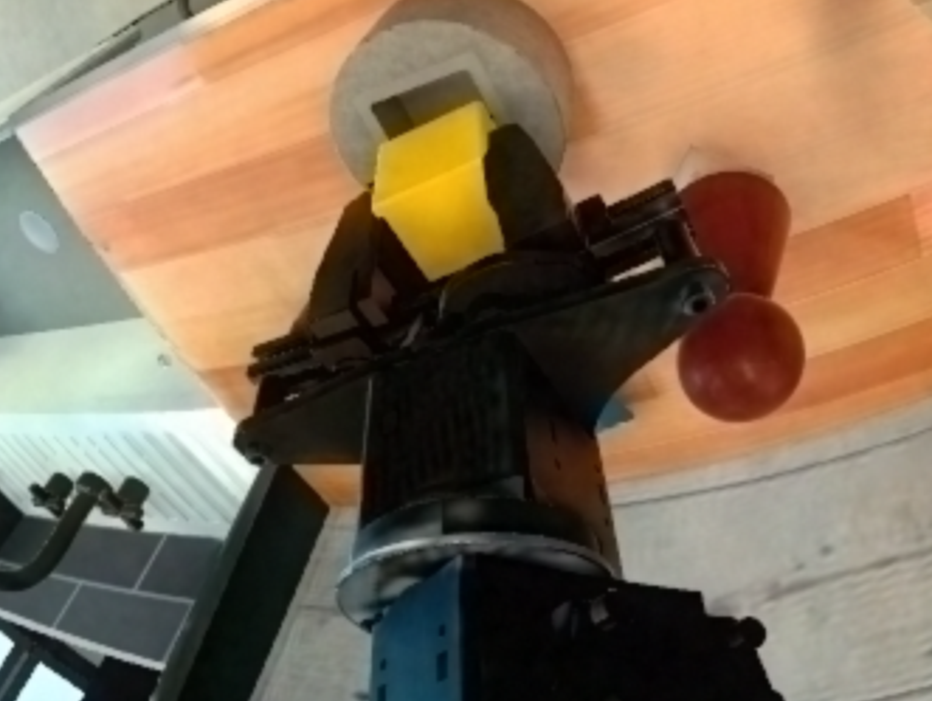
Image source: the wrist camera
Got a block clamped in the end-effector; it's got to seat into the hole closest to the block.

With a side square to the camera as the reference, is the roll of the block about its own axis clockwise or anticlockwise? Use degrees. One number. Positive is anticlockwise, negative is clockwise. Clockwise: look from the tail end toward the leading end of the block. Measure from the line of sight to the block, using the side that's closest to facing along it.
26
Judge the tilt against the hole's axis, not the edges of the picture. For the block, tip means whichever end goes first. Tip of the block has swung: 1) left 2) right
1
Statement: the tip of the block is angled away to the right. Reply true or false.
false
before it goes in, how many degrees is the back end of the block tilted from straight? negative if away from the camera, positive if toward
+6°
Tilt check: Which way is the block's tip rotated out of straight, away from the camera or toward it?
The tip is rotated 6° away from the camera.
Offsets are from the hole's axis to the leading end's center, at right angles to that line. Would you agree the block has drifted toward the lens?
No
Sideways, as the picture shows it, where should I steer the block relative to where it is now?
Further left
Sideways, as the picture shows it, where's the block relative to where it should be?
Too far right
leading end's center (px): x=454, y=164
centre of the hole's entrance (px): x=442, y=134
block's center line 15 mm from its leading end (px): x=455, y=196
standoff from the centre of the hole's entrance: 5.0 mm
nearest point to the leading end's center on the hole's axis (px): x=438, y=144
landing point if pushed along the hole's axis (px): x=458, y=154
